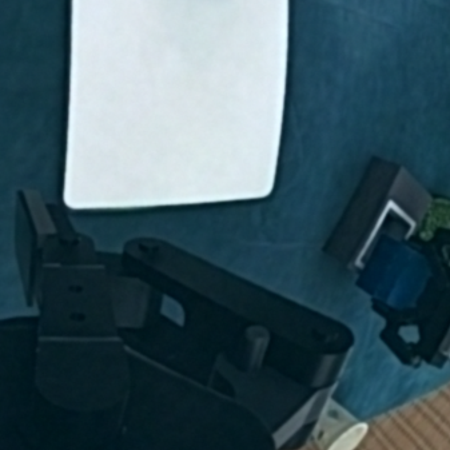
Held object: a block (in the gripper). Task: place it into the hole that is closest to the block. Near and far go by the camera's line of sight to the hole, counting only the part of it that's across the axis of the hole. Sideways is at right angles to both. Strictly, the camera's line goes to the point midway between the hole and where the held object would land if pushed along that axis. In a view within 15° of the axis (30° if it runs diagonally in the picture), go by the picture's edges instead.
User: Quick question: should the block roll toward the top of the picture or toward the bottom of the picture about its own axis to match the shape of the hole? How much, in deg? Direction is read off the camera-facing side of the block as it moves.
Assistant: up, 3°
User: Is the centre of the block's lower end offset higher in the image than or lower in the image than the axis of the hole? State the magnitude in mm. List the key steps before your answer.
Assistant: Leading end at (382, 266), hole at (387, 243)
Gap along the axis ≈ 7.8 mm
Pushed straight in, it lands at (378, 263)
Its miss has a component of 22.5 px toward the bottom of the picture
Scale that way ≈ 0.9 px/mm
Offset = 22.5 / 0.9 = 25.0 mm
Answer: lower, 25.0 mm
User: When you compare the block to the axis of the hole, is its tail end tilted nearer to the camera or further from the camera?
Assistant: nearer
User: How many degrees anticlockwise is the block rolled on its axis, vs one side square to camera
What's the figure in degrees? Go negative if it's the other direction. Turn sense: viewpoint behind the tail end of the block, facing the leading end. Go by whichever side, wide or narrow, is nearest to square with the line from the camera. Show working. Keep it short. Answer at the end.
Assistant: Across its leading end, its midline runs from (368, 291) to (395, 241)
Square to the camera, that would run from (368, 291) to (395, 241)
So it's rolled about 0°
Answer: 0
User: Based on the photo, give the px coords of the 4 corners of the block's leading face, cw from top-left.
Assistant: (381, 232), (408, 249), (382, 298), (353, 284)
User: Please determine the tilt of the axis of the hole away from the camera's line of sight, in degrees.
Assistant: 56°
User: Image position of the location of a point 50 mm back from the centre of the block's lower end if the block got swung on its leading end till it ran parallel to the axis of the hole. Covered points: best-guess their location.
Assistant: (410, 284)
